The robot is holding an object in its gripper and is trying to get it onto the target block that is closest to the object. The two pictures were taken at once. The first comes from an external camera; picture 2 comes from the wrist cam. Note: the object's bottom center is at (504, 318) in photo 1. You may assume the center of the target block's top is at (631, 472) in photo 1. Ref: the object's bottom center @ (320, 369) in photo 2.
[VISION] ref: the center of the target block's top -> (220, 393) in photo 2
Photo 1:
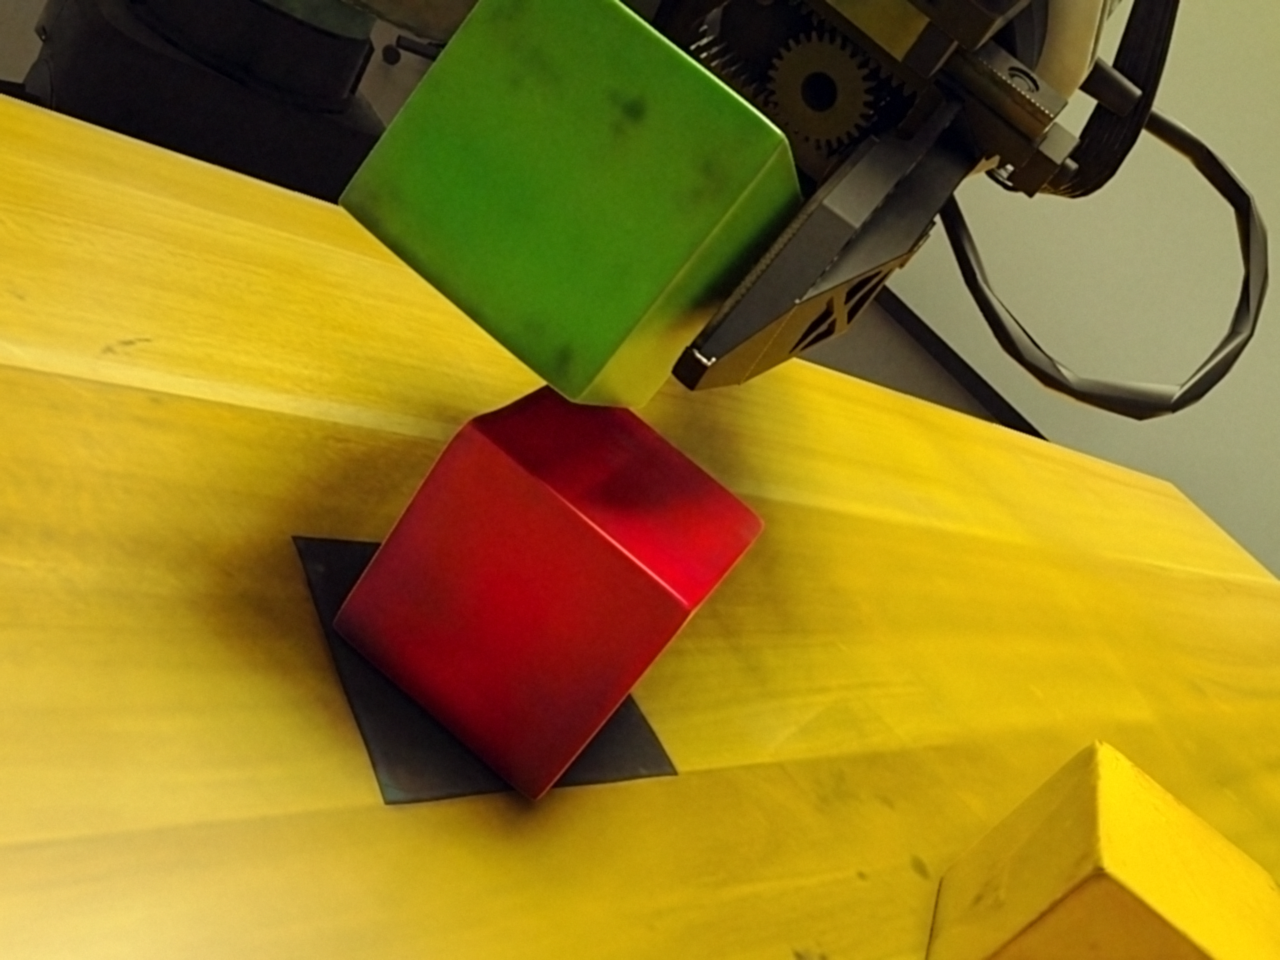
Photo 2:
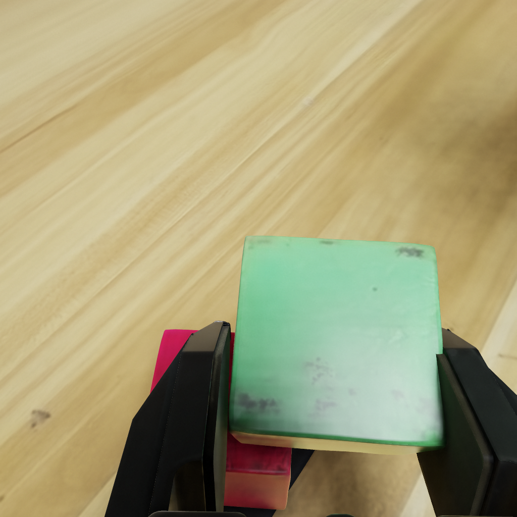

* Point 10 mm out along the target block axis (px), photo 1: (670, 419)
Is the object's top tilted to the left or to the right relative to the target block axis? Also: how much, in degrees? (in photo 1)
Right, 4°
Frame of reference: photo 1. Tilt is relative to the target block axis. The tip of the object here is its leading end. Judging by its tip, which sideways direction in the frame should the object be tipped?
Right
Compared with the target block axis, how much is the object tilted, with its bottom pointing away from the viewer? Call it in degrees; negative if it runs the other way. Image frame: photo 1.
-15
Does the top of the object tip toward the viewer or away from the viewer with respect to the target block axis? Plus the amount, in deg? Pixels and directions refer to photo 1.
Away, 15°
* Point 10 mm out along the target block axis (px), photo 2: (218, 377)
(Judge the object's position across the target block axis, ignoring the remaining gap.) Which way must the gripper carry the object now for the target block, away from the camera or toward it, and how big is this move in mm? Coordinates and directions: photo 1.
Toward the camera, 1.4 mm.
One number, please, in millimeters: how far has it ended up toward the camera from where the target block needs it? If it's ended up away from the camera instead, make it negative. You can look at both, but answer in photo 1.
-1.4 mm
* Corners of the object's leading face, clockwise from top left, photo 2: (252, 293), (394, 302), (399, 456), (239, 444)
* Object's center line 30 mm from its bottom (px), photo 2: (333, 341)
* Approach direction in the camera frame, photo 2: [0.00, 0.62, 0.78]
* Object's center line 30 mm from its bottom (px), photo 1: (638, 141)
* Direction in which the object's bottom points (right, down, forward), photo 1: [-0.62, 0.76, 0.17]
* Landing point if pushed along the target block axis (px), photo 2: (318, 382)
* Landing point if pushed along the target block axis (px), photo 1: (476, 363)
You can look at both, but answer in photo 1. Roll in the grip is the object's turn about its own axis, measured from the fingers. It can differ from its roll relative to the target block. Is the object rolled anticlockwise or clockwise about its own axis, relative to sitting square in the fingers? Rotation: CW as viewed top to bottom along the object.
Clockwise
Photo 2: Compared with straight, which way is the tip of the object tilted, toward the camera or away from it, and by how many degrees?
Away from the camera, 15°
